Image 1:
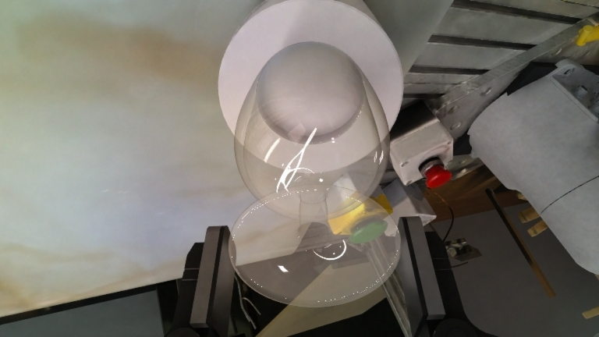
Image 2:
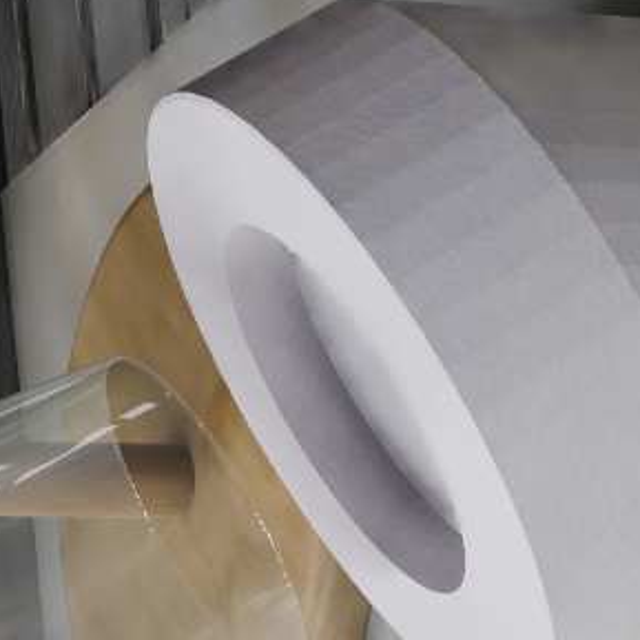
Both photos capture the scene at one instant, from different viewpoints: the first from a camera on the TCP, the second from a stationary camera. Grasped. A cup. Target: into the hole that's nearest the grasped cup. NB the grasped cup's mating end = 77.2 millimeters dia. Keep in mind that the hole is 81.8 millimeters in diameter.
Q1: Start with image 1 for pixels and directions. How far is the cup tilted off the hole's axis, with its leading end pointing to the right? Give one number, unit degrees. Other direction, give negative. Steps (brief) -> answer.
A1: Leading end at [310, 96]
50 mm back along its center line: [311, 135]
If it were straight, that would be at [310, 132]
The difference has a component of 1.0 px to the right
At about 1.79 px/mm, that's 1.0 / 1.79 = 0.6 mm
Its tail end leans asin(0.6 / 50) = 1° that way, so its leading end points to the left
Answer: -1
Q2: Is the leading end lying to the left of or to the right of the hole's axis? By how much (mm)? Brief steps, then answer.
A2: Leading end at [310, 96], hole at [310, 97]
Gap along the axis ≈ 31.5 mm
Pushed straight in, it lands at [310, 80]
Its miss has a component of 0.2 px to the right
Scale that way ≈ 1.35 px/mm
Offset = 0.2 / 1.35 = 0.1 mm
Answer: right, 0.1 mm
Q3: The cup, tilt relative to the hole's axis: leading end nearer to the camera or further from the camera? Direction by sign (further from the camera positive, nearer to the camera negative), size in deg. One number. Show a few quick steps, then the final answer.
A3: If it were straight, the cup would be seen about 23° from end-on
It's seen about 25° from end-on
Its tail end leans 25 - 23 = 2° further from the camera, so its leading end points nearer to the camera
Answer: -2
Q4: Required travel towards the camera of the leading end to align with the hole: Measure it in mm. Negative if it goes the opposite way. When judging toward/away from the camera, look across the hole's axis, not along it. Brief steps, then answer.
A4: Image 1: leading end at [310, 96], hole at [310, 97]
Image 2: leading end at [205, 521], hole at [342, 410]
Let g be the gap along the axis, d the offset away from image 1's camera, and s the offset to the right in image 1
s ≈ 0.1 mm
In image 1 it looks -0.1 mm out along the axis: 0.39 g + 0.92 d = -0.1
In image 2 it looks 33.6 mm out along the axis: 0.96 g - 0.25 d + 0.1 s = 33.6
Solving: g = 31.5 mm, d = -13.5 mm
Answer: -13.5
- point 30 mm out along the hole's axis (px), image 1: [310, 114]
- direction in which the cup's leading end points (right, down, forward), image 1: [0.01, -0.58, 0.81]
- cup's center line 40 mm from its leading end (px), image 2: [28, 623]
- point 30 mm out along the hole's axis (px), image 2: [212, 489]
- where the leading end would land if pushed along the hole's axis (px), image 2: [340, 439]
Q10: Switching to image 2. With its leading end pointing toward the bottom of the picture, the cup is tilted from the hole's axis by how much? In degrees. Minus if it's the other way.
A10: 1
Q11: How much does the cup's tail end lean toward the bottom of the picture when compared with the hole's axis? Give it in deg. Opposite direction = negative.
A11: -1
